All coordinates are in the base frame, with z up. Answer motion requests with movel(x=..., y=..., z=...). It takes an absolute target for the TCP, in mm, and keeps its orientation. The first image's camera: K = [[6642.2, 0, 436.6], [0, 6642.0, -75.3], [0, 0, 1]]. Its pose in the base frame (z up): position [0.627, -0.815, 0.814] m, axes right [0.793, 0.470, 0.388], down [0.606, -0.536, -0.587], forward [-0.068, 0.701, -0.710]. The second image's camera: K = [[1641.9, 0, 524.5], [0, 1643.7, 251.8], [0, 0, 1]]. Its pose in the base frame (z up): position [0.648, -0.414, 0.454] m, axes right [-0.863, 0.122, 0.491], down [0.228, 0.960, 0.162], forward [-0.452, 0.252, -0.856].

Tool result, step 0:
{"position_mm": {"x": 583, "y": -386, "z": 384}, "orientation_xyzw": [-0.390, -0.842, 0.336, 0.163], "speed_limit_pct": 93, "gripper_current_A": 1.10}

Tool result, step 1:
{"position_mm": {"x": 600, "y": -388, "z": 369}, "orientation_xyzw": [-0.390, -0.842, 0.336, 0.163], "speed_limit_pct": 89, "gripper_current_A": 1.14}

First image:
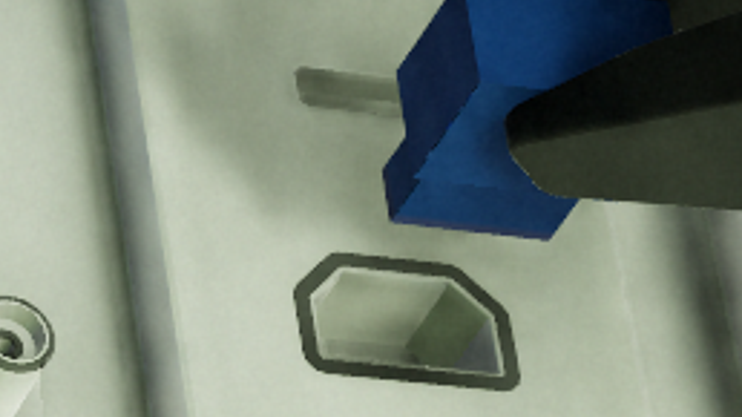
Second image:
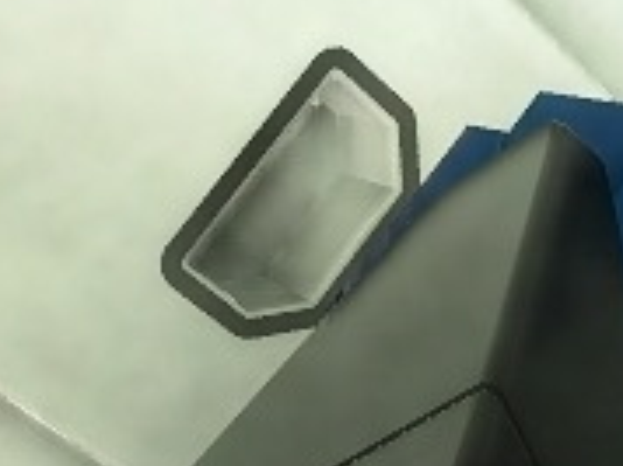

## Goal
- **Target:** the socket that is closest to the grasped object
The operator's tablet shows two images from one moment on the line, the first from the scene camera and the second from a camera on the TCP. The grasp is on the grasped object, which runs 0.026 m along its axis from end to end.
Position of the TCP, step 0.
{"x": 583, "y": -386, "z": 384}
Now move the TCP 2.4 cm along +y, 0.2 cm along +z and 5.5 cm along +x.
movel(x=655, y=-364, z=371)
